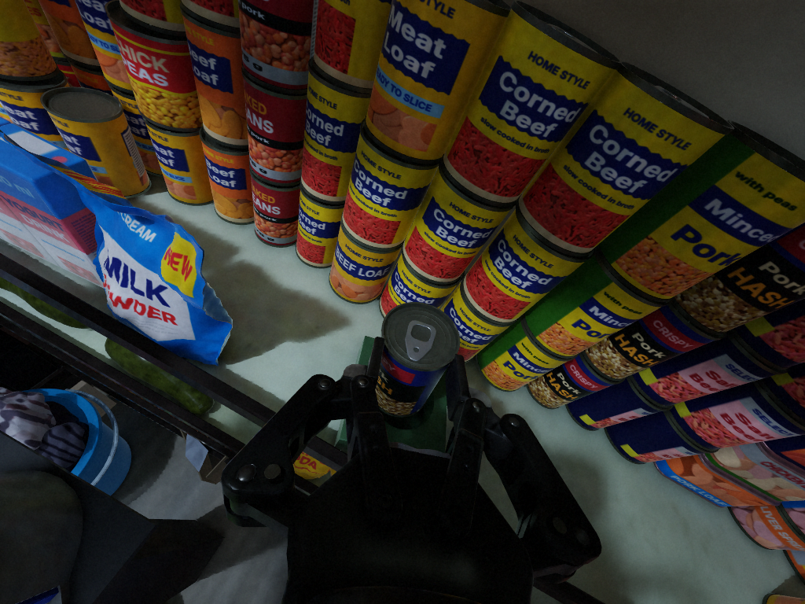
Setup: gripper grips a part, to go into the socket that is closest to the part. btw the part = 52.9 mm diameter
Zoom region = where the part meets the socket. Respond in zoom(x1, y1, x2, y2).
zoom(290, 300, 460, 470)
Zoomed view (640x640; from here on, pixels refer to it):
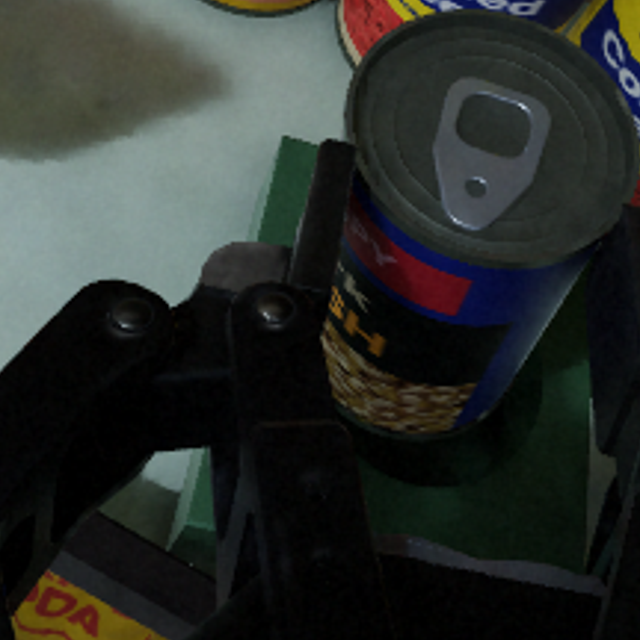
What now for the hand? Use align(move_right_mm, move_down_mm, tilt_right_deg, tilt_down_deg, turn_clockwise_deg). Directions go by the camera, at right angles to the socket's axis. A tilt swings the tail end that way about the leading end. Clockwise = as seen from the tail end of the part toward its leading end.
align(6.4, 5.9, 6, 4, 0)
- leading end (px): [410, 324]
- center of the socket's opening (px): [430, 360]
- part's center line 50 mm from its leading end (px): [456, 215]
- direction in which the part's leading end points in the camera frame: [-0.19, 0.64, 0.74]
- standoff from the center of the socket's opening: 5.2 mm
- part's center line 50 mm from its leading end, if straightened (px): [484, 235]
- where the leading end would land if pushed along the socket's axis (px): [404, 332]
